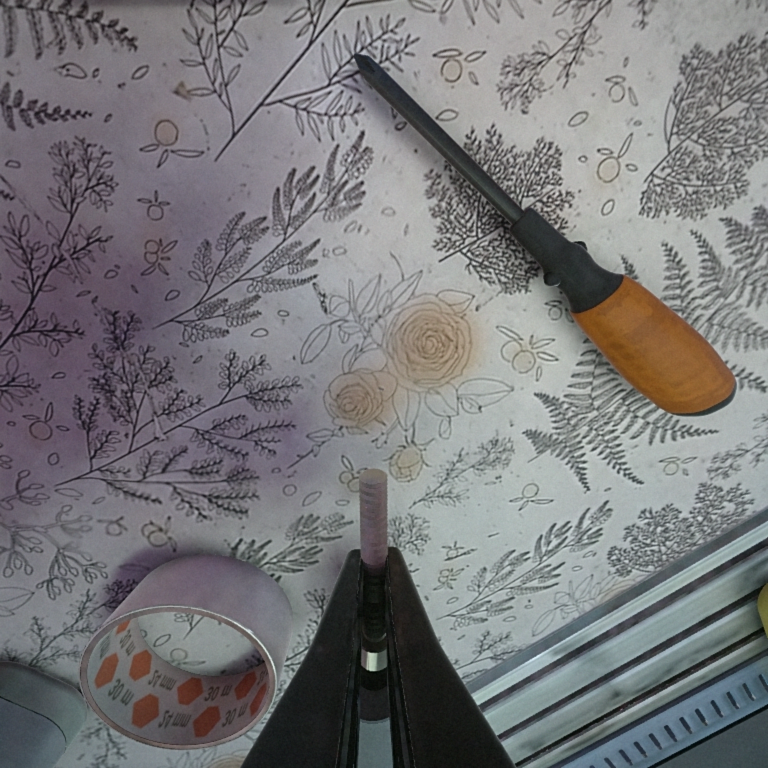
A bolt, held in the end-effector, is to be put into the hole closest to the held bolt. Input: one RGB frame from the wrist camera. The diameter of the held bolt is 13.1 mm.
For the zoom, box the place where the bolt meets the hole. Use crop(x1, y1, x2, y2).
crop(240, 438, 570, 768)
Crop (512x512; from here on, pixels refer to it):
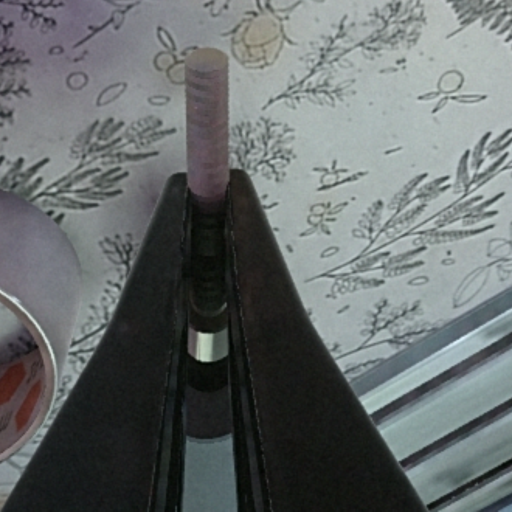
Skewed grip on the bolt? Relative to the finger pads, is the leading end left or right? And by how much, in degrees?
0 degrees
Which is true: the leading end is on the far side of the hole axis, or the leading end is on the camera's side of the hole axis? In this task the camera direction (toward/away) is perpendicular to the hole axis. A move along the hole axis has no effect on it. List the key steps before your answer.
Leading end at [209, 325], hole at [209, 347]
Gap along the axis ≈ 14.5 mm
Pushed straight in, it lands at [212, 377]
Its miss has a component of 30.1 px towards the camera
Scale that way ≈ 5.48 px/mm
Offset = 30.1 / 5.48 = 5.5 mm
So: Camera's side
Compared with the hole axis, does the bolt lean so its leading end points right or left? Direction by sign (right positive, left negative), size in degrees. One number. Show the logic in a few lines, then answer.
Leading end at [209, 325]
50 mm back along its center line: [207, 118]
If it were straight, that would be at [200, 119]
The difference has a component of 7.1 px right
At about 5.3 px/mm, that's 7.1 / 5.3 = 1.3 mm
Its back end leans asin(1.3 / 50) = 1° that way, so its leading end points left
So: -1
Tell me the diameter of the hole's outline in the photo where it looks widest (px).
83 px
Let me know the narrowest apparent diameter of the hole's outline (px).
67 px
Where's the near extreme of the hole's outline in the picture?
[211, 392]
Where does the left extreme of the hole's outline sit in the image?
[175, 351]
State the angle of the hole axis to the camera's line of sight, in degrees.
33 degrees
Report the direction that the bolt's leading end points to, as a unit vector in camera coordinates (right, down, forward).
[0.00, 0.98, 0.20]
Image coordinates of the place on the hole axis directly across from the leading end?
[206, 297]
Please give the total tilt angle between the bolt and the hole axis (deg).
2 degrees
